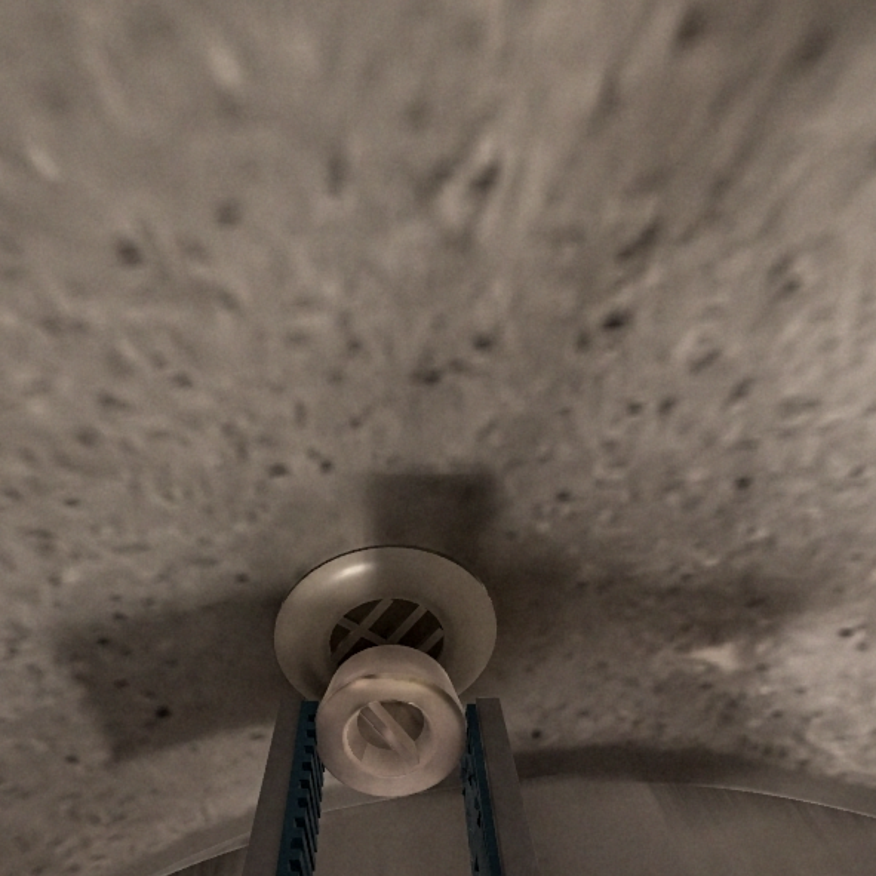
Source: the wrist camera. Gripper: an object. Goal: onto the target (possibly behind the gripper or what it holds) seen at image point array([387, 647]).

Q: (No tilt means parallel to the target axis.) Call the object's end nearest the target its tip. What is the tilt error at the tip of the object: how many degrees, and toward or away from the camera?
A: 11.1° away from the camera
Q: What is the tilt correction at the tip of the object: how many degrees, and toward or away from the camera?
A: 11.1° toward the camera
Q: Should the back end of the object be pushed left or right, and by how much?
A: Right, 3.5°
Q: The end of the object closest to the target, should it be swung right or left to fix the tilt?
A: It should be swung left.
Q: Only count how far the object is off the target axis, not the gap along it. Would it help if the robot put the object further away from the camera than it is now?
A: No
